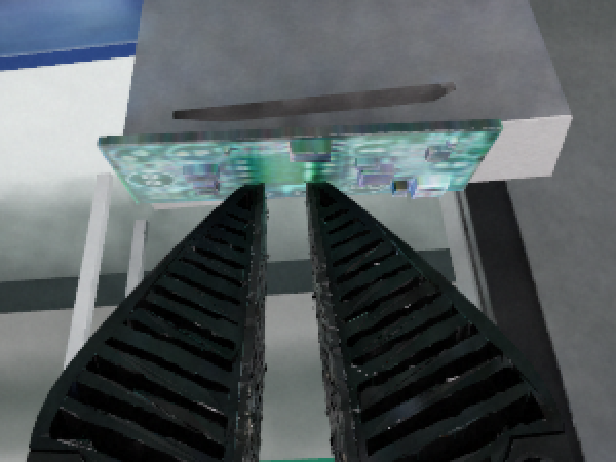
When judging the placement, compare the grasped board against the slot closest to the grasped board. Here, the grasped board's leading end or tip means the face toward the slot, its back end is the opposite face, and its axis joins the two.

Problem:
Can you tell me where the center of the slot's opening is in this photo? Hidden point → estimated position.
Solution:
(310, 105)
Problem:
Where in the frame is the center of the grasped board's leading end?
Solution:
(299, 197)
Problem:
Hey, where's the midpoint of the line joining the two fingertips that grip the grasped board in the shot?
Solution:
(285, 193)
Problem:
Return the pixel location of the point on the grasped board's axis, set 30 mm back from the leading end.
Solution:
(299, 141)
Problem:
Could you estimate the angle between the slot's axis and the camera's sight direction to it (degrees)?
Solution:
31°
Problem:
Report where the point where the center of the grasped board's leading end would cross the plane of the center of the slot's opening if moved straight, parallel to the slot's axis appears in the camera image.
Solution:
(304, 211)
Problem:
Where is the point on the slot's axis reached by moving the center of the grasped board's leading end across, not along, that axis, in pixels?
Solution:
(307, 89)
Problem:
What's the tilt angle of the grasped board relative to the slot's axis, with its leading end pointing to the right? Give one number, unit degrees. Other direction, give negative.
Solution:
-6
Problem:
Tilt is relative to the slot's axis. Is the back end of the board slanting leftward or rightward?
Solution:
It slants rightward.
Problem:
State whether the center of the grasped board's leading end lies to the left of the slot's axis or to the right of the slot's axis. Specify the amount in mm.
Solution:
left, 8 mm
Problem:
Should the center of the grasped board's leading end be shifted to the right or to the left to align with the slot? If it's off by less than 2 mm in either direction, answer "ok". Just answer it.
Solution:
right
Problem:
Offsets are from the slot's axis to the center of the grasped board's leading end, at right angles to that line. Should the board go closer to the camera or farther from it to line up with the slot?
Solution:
Farther
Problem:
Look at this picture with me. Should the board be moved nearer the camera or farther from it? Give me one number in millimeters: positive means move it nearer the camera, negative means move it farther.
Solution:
-24 mm
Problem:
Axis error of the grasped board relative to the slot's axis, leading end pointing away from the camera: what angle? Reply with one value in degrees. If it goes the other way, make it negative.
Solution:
8
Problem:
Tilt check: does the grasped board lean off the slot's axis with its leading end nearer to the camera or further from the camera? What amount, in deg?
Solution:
further, 8°
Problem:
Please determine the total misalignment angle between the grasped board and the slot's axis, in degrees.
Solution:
10°
